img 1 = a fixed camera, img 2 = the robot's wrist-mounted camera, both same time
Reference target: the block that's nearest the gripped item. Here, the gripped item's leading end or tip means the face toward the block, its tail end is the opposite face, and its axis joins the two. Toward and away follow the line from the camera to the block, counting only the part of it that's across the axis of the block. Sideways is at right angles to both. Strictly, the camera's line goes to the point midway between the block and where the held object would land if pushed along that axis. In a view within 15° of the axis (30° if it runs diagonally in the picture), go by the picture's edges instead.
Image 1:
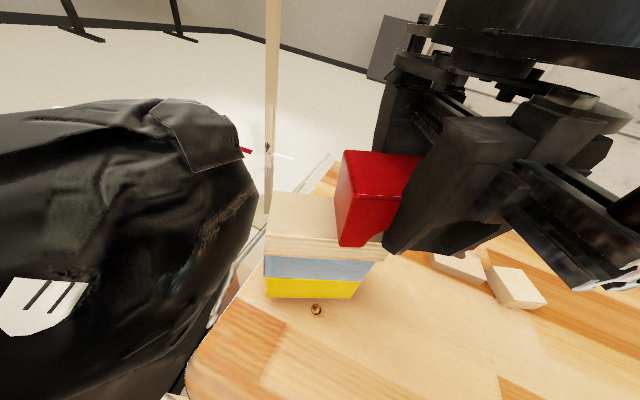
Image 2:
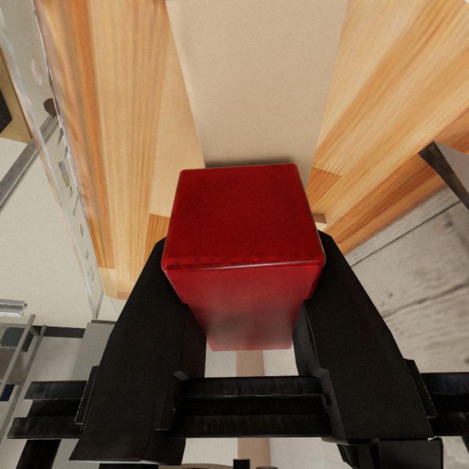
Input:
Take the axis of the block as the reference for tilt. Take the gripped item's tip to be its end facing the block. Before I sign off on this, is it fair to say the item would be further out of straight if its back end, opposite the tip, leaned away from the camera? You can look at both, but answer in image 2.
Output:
No
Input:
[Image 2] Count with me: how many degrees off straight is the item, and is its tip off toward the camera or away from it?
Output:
5 degrees, away from the camera.
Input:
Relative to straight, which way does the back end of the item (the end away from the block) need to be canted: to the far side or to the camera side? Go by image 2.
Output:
Far side
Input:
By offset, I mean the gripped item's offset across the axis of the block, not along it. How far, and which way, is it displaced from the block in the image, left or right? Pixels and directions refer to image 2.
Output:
6.1 mm left
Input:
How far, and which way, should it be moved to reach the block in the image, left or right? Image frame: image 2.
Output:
6.1 mm right
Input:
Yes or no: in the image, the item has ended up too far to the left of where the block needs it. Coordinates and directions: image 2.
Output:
Yes
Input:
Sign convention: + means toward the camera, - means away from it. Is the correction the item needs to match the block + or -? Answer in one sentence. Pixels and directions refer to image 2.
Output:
The correction is +.
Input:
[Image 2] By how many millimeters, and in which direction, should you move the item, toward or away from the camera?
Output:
31.0 mm toward the camera
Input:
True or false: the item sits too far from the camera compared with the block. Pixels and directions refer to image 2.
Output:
True
